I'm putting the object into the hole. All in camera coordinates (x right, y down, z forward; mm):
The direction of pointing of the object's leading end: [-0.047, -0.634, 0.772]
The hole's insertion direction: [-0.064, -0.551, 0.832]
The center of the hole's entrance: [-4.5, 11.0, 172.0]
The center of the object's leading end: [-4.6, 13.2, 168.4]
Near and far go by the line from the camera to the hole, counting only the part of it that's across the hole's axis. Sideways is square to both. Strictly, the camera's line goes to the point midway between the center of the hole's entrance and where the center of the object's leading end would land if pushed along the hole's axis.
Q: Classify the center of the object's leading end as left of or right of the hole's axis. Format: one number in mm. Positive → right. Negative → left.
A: -0.3

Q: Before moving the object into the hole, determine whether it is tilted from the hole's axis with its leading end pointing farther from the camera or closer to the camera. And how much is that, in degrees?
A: 6° closer

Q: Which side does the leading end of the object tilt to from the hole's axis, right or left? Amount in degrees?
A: 1° right
